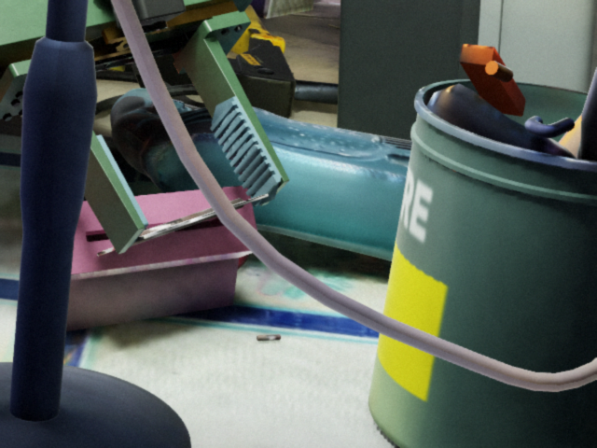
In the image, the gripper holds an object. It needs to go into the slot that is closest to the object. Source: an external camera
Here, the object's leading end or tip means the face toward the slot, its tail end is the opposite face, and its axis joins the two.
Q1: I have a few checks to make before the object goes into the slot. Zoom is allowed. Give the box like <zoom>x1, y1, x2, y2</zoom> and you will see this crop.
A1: <zoom>50, 100, 310, 360</zoom>
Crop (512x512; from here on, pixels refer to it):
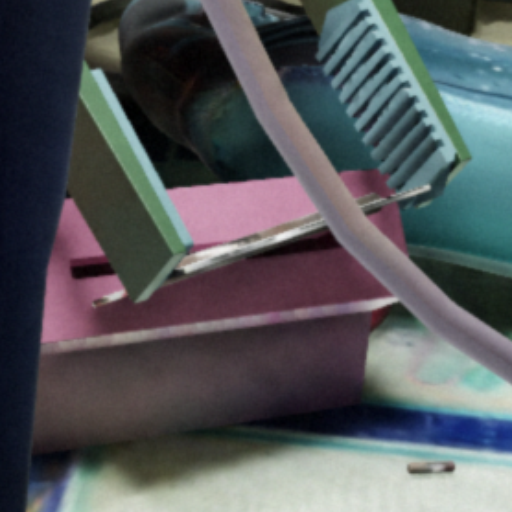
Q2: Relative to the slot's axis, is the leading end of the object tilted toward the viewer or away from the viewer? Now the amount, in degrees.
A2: 0 degrees
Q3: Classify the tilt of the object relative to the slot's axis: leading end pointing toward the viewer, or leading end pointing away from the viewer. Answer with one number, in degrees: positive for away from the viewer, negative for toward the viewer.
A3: 0
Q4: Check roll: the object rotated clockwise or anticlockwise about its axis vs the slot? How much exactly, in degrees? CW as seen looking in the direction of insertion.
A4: 10 degrees anticlockwise
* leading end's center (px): x=218, y=262
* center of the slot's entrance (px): x=211, y=253
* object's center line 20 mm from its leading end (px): x=260, y=246
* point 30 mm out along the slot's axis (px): x=275, y=226
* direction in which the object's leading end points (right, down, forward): [-0.56, 0.20, 0.80]
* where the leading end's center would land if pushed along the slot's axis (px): x=216, y=263
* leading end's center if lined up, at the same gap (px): x=213, y=252
